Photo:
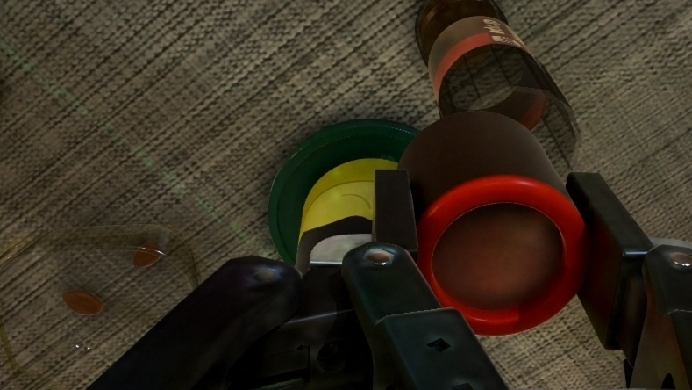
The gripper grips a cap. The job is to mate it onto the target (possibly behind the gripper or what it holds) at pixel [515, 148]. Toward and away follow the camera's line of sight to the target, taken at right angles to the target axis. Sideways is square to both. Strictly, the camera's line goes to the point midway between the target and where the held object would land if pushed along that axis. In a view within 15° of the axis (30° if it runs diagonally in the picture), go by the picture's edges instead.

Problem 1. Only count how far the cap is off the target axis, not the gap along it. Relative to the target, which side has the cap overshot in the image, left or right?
Left
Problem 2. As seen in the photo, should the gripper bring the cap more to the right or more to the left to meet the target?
It should bring it more to the right.
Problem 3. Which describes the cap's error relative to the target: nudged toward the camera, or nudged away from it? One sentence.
It's nudged away from the camera.
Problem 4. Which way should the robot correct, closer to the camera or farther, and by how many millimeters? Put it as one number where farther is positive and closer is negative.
-2.7 mm
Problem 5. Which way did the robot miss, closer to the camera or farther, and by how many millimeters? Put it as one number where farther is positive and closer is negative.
+2.7 mm
